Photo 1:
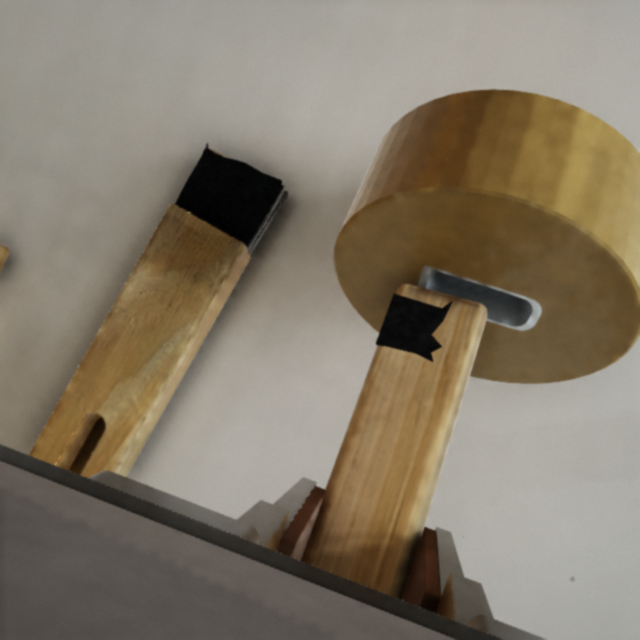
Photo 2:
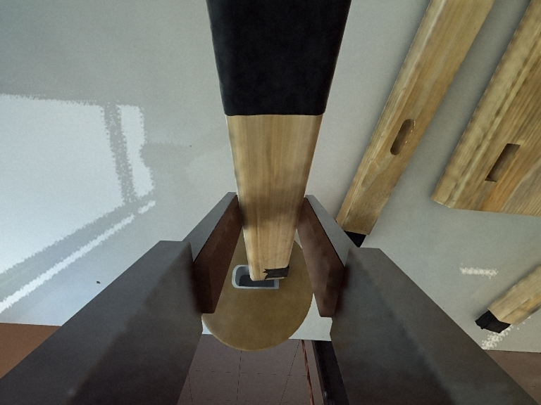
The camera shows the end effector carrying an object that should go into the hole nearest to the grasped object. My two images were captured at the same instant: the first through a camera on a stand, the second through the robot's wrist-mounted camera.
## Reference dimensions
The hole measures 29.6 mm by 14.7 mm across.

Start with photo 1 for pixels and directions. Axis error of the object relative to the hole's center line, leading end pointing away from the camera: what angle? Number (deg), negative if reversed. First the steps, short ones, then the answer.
If it were straight, the object would be seen about 55° from end-on
It's seen about 61° from end-on
Its tail end leans 61 - 55 = 6° away from the camera, so its leading end points toward the camera
Answer: -6
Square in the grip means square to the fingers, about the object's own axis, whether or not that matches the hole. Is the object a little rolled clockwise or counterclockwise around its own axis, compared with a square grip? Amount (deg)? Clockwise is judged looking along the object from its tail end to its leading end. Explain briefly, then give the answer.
Across its leading end, its midline runs from [399, 288] to [488, 312]
Square in the fingers, that would run from [399, 285] to [487, 314]
So it's rolled about 6° counterclockwise
Answer: counterclockwise, 6°
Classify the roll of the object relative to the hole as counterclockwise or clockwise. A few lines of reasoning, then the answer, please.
Across its leading end, its midline runs from [399, 288] to [488, 312]
Matched to the hole, that would run from [399, 286] to [487, 314]
So it's rolled about 5° counterclockwise
Answer: counterclockwise
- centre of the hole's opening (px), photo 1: [477, 300]
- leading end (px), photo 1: [443, 300]
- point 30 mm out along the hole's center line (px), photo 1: [449, 391]
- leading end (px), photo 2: [267, 273]
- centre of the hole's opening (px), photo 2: [255, 276]
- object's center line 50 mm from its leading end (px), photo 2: [269, 236]
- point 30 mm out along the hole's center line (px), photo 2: [253, 263]
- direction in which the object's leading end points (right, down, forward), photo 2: [-0.03, 0.68, 0.73]
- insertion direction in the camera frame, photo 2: [-0.03, 0.59, 0.80]
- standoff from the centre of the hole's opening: 2.4 mm
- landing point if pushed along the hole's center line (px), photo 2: [267, 274]
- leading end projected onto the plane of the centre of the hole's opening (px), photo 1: [445, 293]
